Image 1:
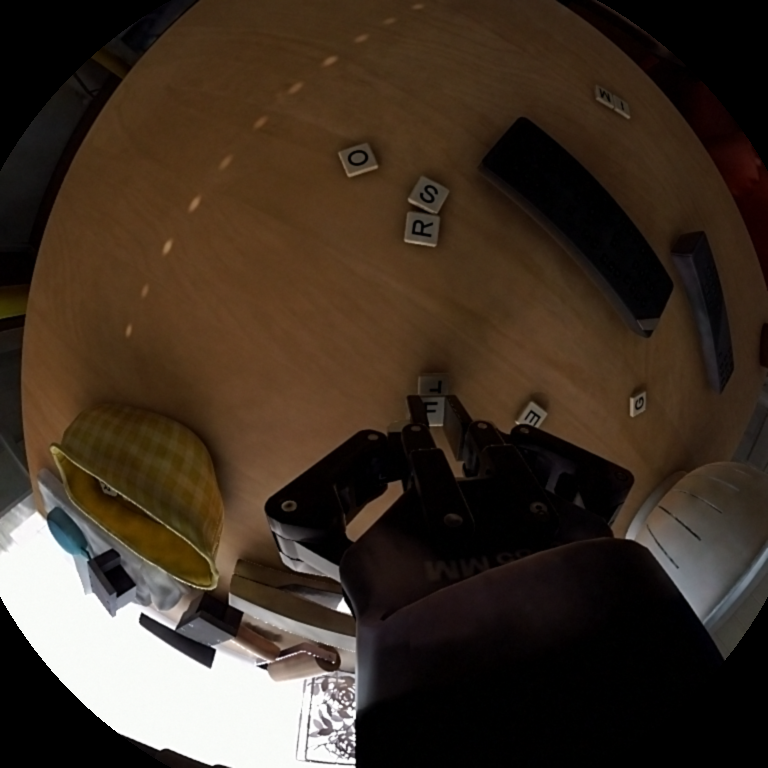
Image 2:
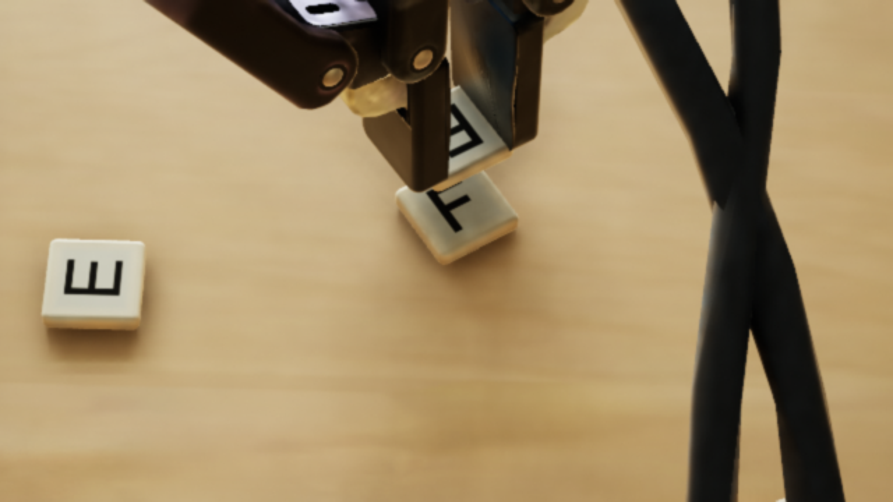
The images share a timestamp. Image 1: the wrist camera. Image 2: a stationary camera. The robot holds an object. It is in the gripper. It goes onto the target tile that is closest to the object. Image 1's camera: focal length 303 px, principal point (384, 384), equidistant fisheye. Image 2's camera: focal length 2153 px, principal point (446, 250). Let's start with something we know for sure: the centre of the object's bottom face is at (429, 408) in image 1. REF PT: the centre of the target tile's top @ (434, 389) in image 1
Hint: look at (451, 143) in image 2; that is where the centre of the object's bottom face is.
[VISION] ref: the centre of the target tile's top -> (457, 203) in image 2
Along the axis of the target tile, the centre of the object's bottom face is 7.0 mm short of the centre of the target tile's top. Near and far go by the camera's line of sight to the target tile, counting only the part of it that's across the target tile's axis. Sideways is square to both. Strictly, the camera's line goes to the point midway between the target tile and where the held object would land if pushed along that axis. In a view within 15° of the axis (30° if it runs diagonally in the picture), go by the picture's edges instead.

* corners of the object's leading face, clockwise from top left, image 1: (413, 393), (446, 393), (444, 423), (412, 424)
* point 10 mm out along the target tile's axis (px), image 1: (438, 395)
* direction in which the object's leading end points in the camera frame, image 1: [-0.04, -0.28, 0.96]
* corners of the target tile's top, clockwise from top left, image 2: (392, 190), (471, 150), (522, 217), (442, 258)
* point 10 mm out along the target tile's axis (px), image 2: (459, 175)
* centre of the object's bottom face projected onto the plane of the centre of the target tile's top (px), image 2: (449, 162)
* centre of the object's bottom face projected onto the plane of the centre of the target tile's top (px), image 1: (427, 404)

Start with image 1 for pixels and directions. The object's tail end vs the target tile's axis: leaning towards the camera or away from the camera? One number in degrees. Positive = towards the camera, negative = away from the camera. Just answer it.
0

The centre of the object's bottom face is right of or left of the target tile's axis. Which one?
left

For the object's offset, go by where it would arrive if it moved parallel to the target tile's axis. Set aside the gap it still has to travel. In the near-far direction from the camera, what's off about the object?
It's too far from the camera.

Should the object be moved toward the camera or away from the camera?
toward the camera

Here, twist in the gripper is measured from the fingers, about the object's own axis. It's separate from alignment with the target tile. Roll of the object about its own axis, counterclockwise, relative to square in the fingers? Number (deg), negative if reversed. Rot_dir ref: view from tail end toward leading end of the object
0

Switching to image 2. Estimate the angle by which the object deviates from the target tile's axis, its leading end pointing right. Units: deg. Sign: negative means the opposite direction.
0

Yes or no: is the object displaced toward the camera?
No

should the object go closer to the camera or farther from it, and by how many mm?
closer to the camera, 9.8 mm
